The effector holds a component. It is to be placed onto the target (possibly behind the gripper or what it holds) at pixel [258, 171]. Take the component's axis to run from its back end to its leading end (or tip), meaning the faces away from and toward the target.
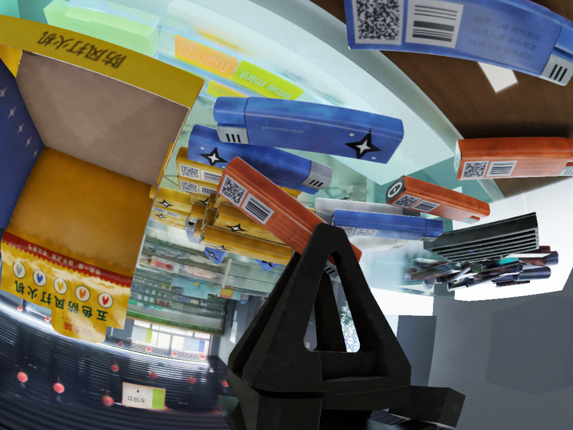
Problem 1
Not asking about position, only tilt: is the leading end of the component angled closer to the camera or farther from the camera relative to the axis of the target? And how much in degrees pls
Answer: Farther, 20°
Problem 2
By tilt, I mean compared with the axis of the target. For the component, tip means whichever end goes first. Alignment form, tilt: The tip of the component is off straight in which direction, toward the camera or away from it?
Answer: The tip is off straight by 20° away from the camera.
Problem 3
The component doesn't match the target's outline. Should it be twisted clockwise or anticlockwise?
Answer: clockwise
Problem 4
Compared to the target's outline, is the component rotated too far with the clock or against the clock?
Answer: against
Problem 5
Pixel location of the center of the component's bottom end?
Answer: [293, 213]
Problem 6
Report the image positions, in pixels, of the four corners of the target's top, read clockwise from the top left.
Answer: [187, 139], [332, 184], [313, 197], [186, 160]
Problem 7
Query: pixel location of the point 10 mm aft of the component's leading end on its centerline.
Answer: [285, 226]
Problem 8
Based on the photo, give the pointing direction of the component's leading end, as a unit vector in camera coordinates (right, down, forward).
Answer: [0.44, -0.66, 0.61]
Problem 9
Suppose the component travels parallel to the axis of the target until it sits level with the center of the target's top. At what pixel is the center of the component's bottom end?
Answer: [298, 179]
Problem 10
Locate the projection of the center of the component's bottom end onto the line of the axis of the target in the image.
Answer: [250, 205]
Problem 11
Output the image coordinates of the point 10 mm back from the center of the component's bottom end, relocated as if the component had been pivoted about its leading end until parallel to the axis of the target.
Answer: [291, 231]
